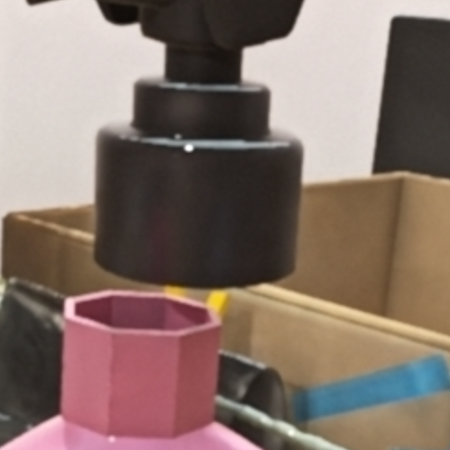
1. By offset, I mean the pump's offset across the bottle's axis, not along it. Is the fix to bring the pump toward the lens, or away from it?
Away from the lens, 5.6 mm.
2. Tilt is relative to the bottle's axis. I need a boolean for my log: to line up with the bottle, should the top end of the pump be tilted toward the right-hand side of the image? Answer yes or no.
yes
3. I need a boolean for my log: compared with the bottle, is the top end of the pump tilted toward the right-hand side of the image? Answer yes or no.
no
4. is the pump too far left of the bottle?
no
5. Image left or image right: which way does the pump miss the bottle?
Image right
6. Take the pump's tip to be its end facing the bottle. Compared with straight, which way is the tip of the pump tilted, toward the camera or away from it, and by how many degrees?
Away from the camera, 3.5°
